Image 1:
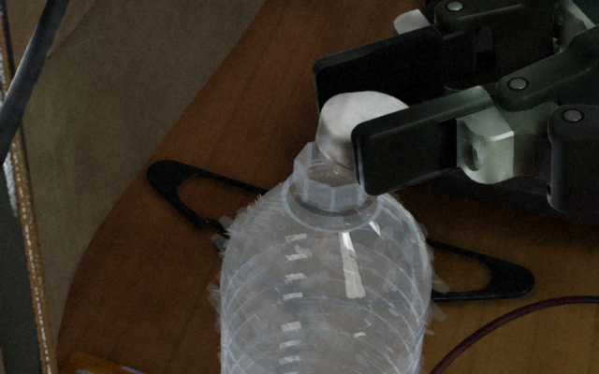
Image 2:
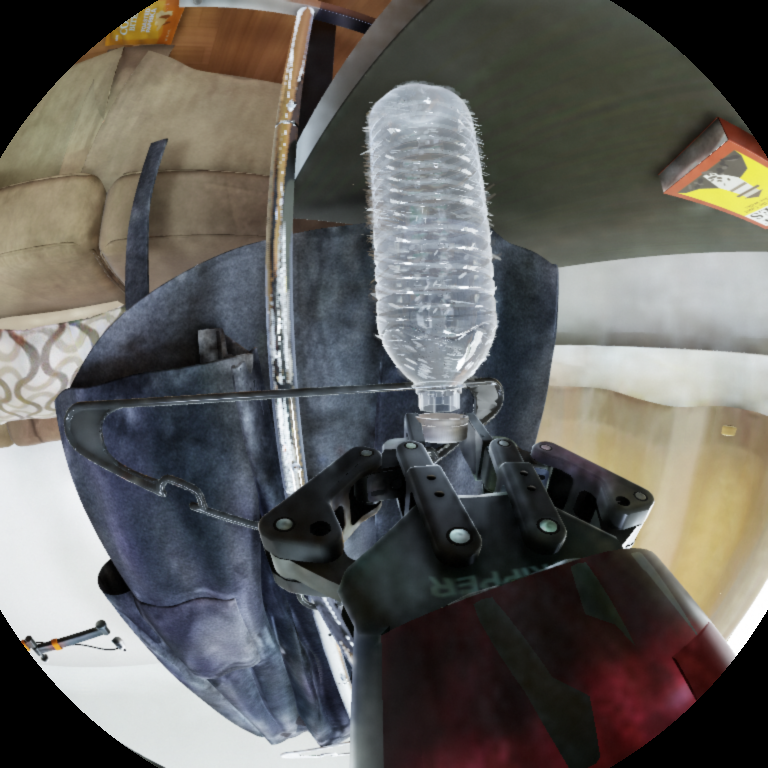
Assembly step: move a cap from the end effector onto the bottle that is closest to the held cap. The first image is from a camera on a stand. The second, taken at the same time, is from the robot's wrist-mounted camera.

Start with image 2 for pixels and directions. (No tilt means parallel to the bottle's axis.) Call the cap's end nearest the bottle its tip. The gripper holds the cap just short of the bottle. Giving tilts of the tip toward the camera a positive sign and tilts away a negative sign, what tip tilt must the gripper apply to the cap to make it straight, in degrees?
+6°
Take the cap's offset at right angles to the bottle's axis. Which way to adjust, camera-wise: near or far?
Far.
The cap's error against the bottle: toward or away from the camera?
Toward
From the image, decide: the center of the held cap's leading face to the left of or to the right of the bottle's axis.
Right
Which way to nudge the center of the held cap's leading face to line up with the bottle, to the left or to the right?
Left
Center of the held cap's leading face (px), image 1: (364, 150)
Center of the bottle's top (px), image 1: (335, 163)
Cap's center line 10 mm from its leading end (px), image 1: (370, 122)
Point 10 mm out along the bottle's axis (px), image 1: (337, 136)
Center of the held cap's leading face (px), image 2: (441, 416)
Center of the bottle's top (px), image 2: (439, 407)
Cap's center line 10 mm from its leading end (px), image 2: (441, 434)
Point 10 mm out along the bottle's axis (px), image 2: (439, 425)
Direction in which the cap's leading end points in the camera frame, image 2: [0.00, -1.00, -0.03]
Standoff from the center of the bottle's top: 2.6 mm
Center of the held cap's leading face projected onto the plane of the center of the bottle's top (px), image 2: (441, 411)
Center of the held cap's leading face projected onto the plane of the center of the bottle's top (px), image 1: (363, 157)
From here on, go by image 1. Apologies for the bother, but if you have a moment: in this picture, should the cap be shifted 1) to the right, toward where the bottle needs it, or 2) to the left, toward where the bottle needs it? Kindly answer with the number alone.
2
